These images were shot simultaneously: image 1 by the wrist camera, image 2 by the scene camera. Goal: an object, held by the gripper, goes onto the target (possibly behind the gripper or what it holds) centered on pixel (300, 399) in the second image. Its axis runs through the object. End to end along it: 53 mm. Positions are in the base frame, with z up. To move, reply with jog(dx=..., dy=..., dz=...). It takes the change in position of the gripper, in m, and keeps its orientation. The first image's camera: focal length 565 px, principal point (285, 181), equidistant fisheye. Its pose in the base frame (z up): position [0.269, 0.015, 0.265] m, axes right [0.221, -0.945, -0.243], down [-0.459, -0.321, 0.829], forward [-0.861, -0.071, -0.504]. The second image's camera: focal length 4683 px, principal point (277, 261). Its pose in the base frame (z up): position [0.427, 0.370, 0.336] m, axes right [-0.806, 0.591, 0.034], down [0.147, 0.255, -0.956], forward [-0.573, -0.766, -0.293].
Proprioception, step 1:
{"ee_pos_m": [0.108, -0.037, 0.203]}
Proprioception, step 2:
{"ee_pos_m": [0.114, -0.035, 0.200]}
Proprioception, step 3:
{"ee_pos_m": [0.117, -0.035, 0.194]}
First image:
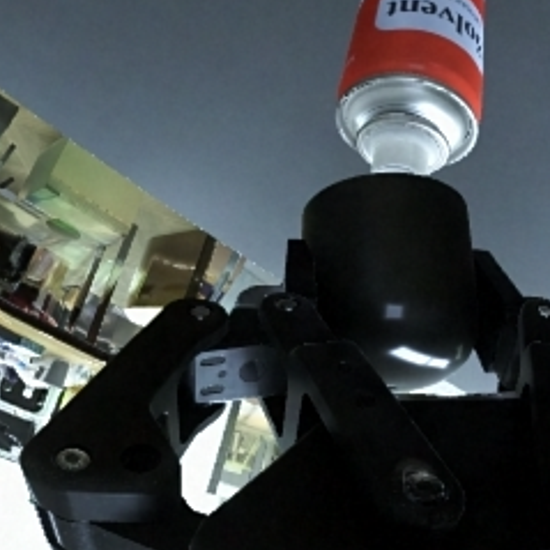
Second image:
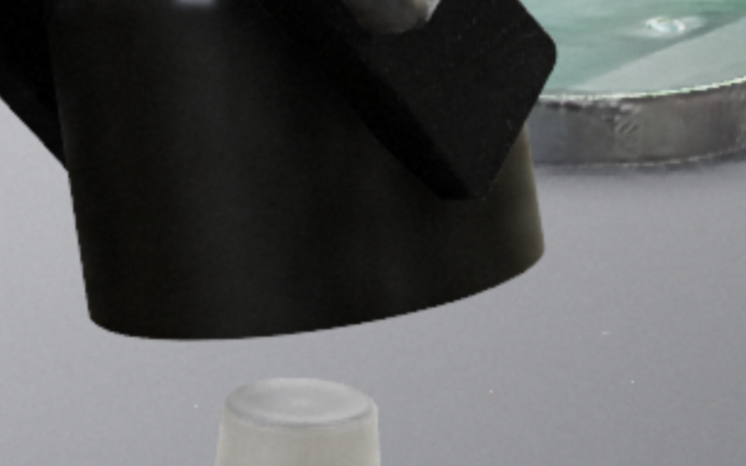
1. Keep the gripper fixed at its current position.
jog(dx=0.000, dy=0.000, dz=0.000)
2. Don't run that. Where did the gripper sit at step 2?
[0.114, -0.035, 0.200]
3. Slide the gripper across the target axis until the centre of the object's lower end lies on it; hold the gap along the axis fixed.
jog(dx=0.000, dy=-0.002, dz=0.000)
